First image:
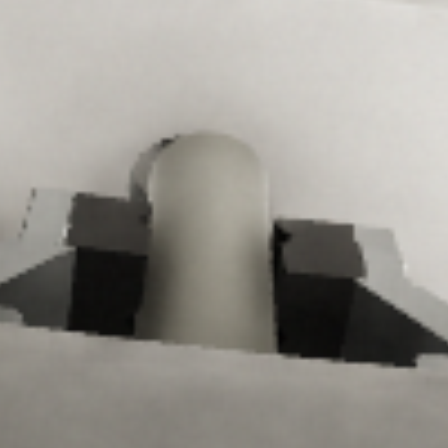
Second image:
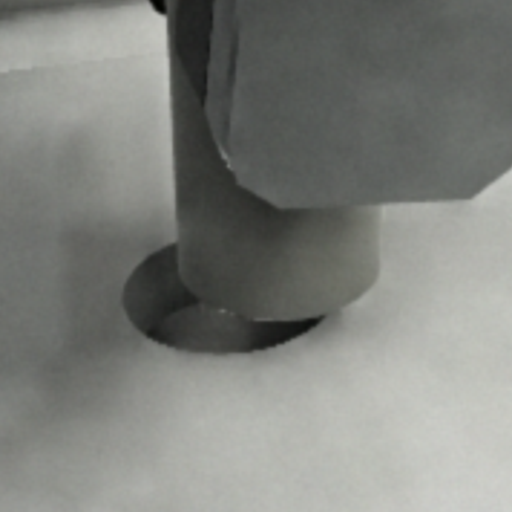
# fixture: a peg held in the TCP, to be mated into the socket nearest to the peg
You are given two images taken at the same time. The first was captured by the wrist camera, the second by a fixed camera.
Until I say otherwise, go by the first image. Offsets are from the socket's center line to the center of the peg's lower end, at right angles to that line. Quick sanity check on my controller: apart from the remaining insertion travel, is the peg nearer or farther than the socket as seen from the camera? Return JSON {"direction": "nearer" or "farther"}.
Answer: {"direction": "nearer"}

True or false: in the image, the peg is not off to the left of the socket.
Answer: True

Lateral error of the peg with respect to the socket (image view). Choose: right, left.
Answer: Right
